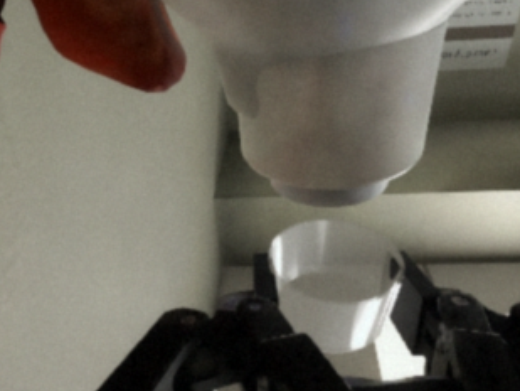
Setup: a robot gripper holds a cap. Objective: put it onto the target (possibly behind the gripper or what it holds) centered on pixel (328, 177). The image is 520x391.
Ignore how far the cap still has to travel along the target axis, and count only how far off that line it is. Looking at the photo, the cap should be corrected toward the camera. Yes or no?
No
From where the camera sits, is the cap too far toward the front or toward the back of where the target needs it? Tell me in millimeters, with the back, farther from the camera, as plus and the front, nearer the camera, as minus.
-17.9 mm
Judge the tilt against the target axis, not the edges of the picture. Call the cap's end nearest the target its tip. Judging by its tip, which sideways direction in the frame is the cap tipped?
Right
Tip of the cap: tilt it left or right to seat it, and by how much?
Left by 4°
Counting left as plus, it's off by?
-3.9 mm
